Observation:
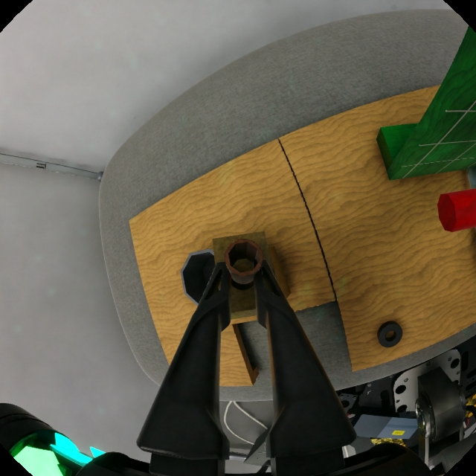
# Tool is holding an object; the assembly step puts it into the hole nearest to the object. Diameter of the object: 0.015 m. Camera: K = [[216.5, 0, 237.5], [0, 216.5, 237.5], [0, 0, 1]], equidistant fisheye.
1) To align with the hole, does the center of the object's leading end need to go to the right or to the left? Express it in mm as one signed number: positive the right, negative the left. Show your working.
Leading end at [243, 269], hole at [242, 276]
Gap along the axis ≈ 16.4 mm
Pushed straight in, it lands at [243, 279]
Its miss has a component of 0.7 px to the right
Scale that way ≈ 1.69 px/mm
Offset = 0.7 / 1.69 = 0.4 mm
So: -0.4
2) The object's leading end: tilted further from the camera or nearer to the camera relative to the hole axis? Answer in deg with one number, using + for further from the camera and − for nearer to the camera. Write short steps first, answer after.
Leading end at [243, 269]
30 mm back along its center line: [243, 257]
If it were straight, that would be at [244, 242]
The difference has a component of 14.0 px nearer to the camera
At about 2.29 px/mm, that's 14.0 / 2.29 = 6.1 mm
Its rear end leans asin(6.1 / 30) = 12° that way, so its leading end points further from the camera
So: +12
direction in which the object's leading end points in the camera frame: [0.02, 0.31, 0.95]
